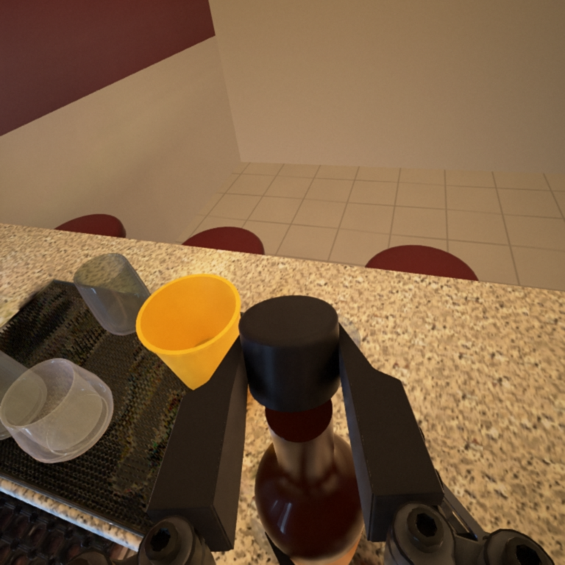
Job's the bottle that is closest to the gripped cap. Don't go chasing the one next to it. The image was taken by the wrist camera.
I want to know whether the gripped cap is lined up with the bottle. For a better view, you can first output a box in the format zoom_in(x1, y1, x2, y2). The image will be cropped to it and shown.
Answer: zoom_in(150, 250, 410, 510)
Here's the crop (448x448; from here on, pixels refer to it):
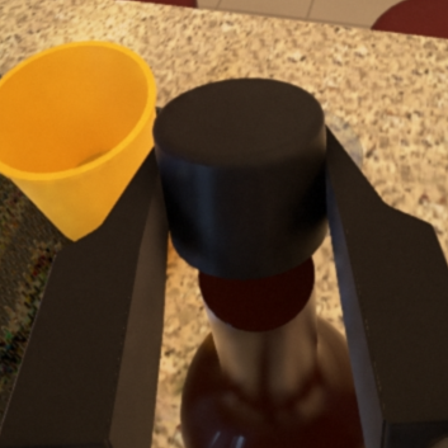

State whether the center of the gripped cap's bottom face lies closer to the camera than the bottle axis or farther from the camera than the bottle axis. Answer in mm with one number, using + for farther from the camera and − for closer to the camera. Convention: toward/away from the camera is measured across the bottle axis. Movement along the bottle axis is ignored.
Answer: -4.1

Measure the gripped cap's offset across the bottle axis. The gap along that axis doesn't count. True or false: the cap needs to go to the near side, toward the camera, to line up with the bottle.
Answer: False

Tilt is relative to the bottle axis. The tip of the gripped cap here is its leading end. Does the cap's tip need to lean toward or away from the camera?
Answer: It needs to lean away from the camera.

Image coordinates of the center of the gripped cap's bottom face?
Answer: [248, 220]

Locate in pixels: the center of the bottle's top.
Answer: [255, 269]

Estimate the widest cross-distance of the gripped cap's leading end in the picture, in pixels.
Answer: 159

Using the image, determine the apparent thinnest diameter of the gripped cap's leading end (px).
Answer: 105

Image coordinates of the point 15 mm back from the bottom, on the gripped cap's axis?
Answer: [241, 154]

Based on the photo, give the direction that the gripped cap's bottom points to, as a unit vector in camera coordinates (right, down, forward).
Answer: [0.10, 0.92, 0.39]

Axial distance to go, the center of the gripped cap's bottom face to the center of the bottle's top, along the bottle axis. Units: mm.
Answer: 30.3 mm

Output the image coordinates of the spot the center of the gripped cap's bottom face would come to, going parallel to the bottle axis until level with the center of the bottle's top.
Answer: [258, 286]

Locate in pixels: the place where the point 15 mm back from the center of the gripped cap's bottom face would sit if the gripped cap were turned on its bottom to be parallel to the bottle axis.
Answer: [241, 177]
